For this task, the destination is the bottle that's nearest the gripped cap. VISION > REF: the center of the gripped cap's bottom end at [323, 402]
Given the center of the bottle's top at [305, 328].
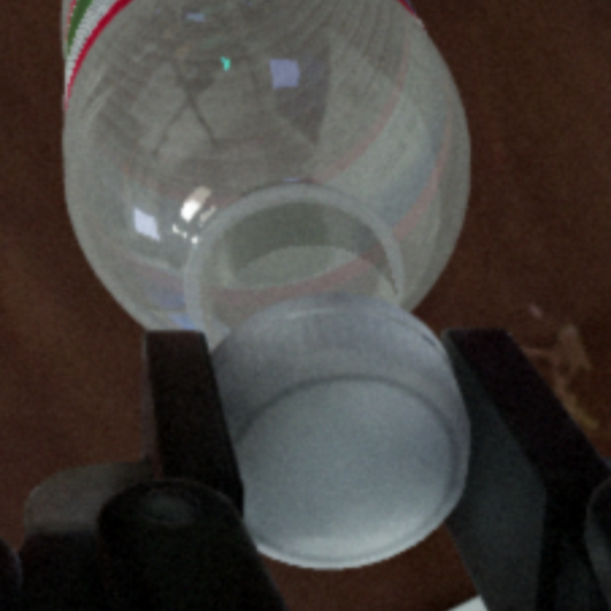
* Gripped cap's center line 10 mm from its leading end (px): [338, 460]
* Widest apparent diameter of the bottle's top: 194 px
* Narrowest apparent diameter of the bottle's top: 162 px
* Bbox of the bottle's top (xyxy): [208, 243, 401, 408]
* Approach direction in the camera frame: [-0.01, -0.42, 0.91]

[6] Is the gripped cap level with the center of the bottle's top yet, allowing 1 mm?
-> No
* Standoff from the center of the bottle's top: 27 mm
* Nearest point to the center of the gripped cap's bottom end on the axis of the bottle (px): [338, 460]

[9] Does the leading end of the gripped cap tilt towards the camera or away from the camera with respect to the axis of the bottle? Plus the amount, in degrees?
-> Towards, 1°

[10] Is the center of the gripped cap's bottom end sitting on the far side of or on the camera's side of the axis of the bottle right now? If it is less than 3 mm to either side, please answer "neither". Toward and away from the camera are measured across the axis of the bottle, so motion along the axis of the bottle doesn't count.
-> Camera's side
